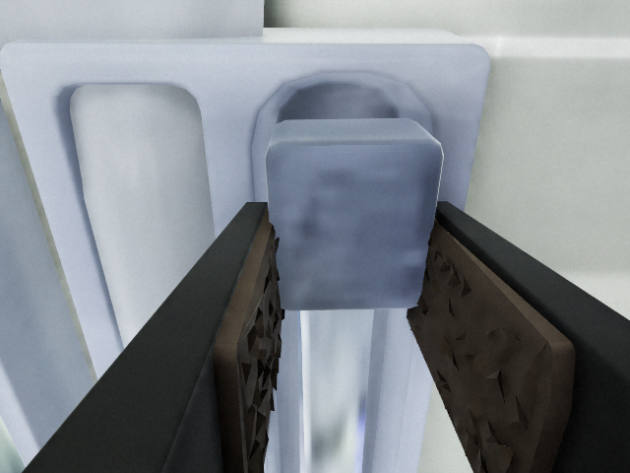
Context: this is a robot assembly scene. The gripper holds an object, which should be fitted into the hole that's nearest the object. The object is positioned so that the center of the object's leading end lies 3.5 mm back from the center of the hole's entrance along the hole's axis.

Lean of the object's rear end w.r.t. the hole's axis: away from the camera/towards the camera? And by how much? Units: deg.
3° away
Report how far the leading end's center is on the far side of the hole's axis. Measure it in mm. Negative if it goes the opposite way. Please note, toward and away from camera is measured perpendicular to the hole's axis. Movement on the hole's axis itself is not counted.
1.6
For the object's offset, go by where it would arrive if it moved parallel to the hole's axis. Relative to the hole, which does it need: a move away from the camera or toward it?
toward
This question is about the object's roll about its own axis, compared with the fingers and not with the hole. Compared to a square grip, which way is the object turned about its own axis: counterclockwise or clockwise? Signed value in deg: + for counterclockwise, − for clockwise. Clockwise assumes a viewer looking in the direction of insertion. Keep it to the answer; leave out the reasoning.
1
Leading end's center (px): (344, 196)
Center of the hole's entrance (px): (342, 184)
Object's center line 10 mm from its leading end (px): (348, 218)
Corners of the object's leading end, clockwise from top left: (272, 118), (419, 116), (403, 261), (281, 263)
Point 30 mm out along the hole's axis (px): (357, 251)
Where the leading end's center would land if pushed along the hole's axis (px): (342, 191)
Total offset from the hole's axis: 1.6 mm
